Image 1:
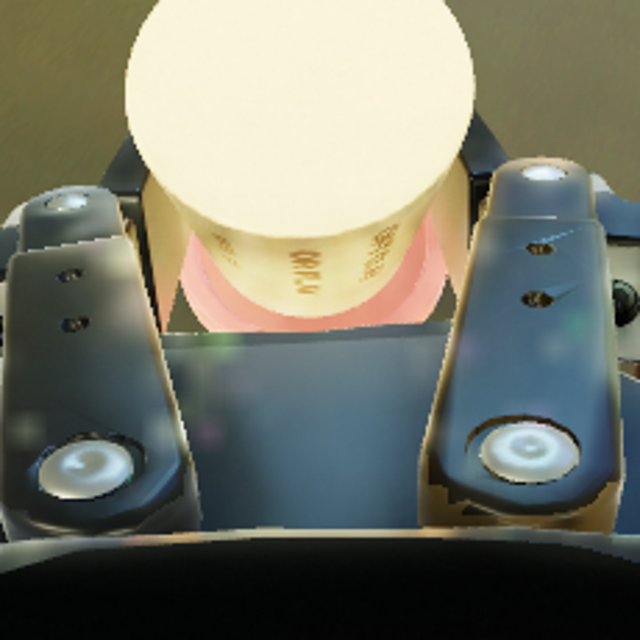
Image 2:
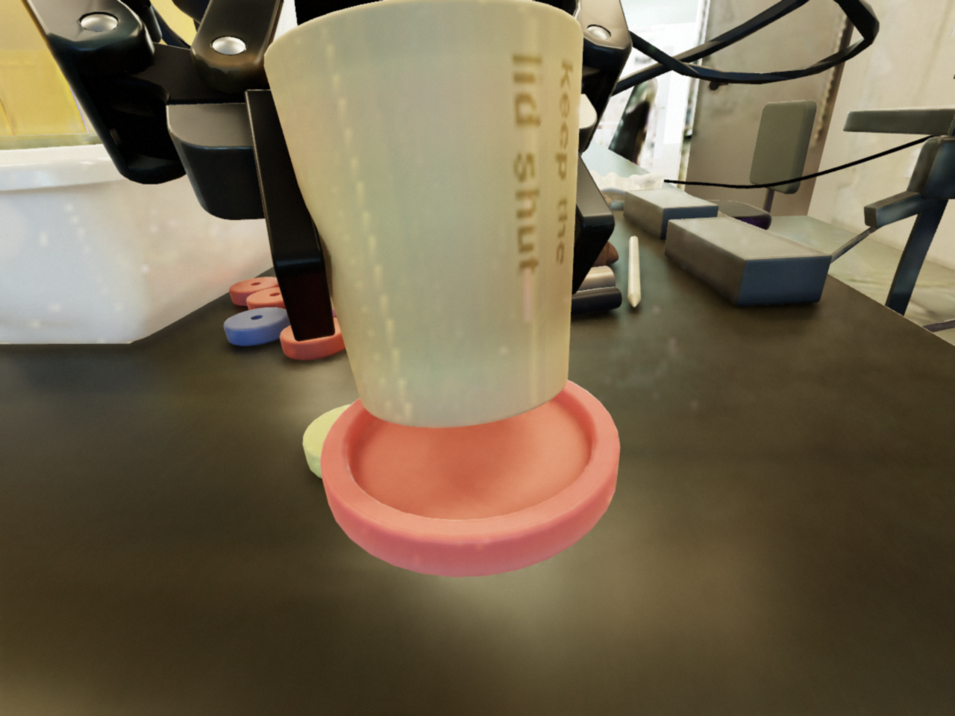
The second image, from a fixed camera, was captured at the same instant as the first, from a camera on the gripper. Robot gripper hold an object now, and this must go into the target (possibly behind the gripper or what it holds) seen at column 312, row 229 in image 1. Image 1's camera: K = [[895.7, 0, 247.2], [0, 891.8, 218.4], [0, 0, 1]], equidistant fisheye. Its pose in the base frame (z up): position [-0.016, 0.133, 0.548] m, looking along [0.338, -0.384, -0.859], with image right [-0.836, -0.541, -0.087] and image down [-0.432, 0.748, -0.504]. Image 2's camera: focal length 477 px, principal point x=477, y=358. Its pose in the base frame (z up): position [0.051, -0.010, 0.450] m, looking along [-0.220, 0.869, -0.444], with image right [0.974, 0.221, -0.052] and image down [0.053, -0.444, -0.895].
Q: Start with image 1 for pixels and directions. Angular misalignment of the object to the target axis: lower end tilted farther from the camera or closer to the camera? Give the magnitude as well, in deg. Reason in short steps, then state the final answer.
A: If it were straight, the object would be seen about 30° from end-on
It's seen about 21° from end-on
Its top leans 30 - 21 = 9° closer to the camera, so its lower end points farther from the camera
=> Farther, 9°
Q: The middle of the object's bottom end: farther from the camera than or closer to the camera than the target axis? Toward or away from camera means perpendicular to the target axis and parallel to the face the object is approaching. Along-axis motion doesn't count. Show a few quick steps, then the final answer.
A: Image 1: lower end at x=309, y=219, target at x=312, y=229
Image 2: lower end at x=464, y=382, target at x=469, y=426
Let g be the gap along the axis, d the offset away from image 1's camera, and s the offset to the right in image 1
s ≈ -0.5 mm
In image 1 it looks 1.8 mm out along the axis: 0.49 g + 0.87 d = 1.8
In image 2 it looks 8.1 mm out along the axis: 0.82 g - 0.54 d - 0.17 s = 8.1
Solving: g = 8.1 mm, d = -2.5 mm
=> Closer
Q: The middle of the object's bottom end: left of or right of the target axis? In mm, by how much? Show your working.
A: Lower end at x=309, y=219, target at x=312, y=229
Gap along the axis ≈ 8.0 mm
Pushed straight in, it lands at x=310, y=240
Its miss has a component of 2.6 px left
Scale that way ≈ 5.22 px/mm
Offset = 2.6 / 5.22 = 0.5 mm
=> Left, 0.5 mm
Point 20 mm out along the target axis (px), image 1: x=309, y=172
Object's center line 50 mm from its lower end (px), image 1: x=299, y=81
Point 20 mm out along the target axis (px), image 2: x=462, y=327
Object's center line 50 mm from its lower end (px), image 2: x=428, y=76
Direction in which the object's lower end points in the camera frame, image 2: [0.10, 0.95, 0.31]
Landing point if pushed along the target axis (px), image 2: x=467, y=419
